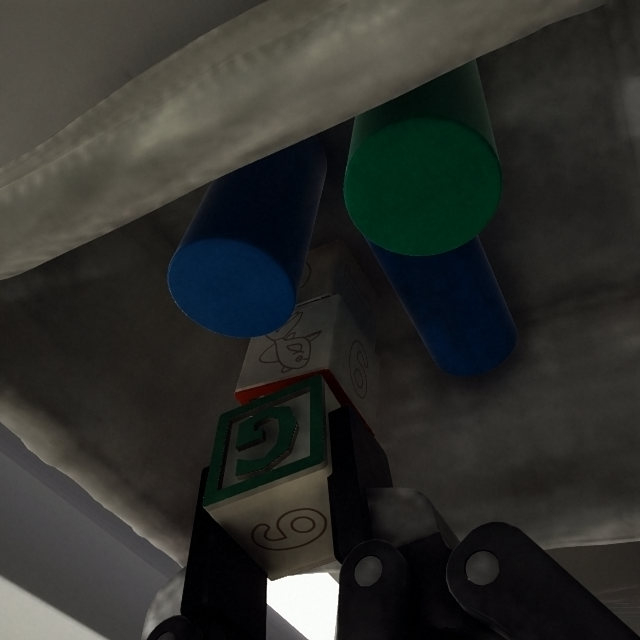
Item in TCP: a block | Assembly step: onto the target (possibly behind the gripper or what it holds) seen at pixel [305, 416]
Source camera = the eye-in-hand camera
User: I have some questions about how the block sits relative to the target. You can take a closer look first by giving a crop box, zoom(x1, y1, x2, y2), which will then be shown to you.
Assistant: zoom(170, 280, 450, 560)
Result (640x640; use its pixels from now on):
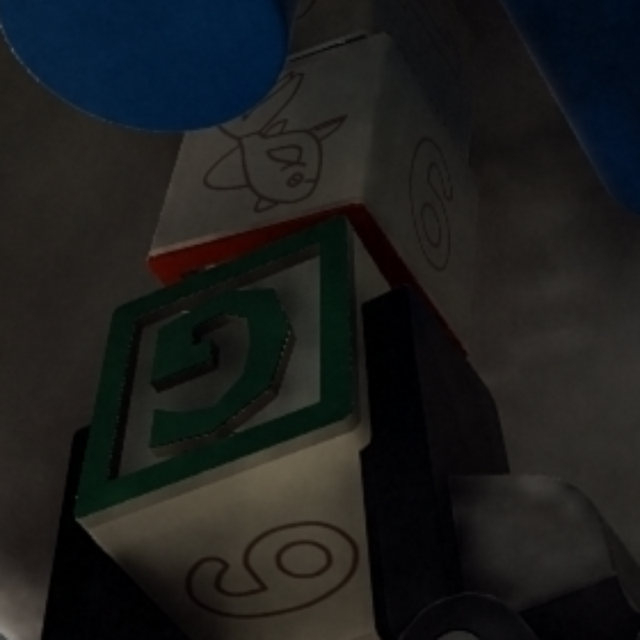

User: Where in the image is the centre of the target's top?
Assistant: [309, 312]

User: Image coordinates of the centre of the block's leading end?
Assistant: [289, 349]

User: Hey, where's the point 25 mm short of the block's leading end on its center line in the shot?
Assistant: [287, 524]

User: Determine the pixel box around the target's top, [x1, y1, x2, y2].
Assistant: [140, 204, 471, 402]

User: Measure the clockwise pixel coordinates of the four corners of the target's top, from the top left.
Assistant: [140, 262], [361, 204], [471, 361], [265, 402]

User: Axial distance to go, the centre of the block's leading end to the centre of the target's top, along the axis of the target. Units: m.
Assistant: 0.0066 m

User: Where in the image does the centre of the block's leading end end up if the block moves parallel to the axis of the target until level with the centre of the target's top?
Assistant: [298, 304]

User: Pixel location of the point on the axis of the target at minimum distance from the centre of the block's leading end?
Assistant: [301, 358]

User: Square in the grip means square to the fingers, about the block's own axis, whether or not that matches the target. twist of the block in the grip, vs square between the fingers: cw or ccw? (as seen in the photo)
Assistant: cw

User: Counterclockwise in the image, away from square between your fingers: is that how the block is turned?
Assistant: No

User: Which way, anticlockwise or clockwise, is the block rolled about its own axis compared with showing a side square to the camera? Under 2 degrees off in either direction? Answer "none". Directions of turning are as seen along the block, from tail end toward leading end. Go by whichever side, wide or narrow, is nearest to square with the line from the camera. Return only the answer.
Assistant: Anticlockwise

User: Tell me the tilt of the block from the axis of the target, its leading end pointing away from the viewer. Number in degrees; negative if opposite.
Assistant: 12

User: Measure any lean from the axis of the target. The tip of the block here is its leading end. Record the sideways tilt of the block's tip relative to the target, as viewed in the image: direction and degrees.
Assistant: Left, 7°
